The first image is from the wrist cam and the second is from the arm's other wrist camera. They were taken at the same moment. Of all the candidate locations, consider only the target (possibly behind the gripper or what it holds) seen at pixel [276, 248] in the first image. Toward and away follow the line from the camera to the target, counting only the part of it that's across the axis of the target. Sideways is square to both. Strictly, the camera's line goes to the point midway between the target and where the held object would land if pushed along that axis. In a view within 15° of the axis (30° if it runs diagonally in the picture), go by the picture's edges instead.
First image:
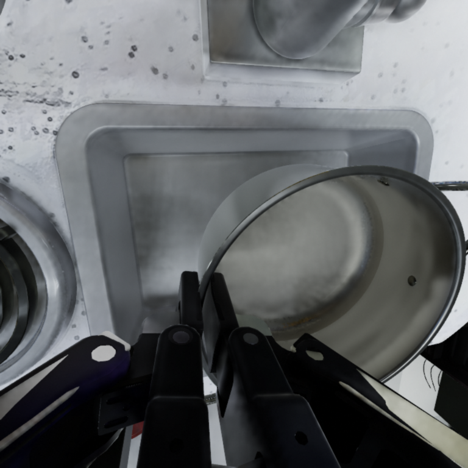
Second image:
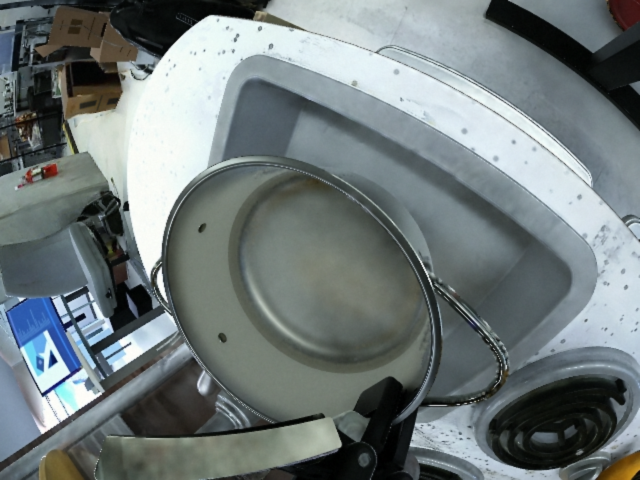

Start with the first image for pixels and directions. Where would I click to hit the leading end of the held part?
(286, 253)
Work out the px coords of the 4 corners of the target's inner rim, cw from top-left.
(81, 128), (422, 129), (395, 322), (122, 376)
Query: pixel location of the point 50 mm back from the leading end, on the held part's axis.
(324, 298)
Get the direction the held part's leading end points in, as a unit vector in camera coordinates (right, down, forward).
[-0.19, -0.37, 0.91]
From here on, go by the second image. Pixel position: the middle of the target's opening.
(339, 266)
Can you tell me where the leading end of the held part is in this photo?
(326, 273)
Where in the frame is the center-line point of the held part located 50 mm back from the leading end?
(279, 316)
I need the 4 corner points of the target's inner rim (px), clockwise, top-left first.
(243, 71), (582, 278), (411, 417), (204, 253)
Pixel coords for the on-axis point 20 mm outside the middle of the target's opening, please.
(322, 281)
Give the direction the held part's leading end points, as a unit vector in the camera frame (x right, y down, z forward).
[0.41, -0.26, 0.87]
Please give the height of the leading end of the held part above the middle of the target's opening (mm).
12.3 mm
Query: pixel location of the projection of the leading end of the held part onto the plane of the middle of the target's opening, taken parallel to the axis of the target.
(336, 264)
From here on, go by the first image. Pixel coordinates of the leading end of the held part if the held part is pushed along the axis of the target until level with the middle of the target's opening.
(279, 248)
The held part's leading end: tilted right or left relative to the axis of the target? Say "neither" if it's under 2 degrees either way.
right
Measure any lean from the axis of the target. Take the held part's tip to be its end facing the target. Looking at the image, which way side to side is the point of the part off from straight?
Right
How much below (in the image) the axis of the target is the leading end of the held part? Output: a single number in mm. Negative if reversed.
-0.1
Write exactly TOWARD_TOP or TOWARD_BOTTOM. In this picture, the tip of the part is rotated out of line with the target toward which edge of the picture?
TOWARD_TOP
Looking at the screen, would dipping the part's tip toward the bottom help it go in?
Yes
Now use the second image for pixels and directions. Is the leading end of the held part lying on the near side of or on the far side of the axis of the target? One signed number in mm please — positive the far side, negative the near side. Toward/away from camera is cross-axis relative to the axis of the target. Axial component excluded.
0.5
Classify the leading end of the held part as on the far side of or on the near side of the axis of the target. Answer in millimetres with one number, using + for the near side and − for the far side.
-0.5
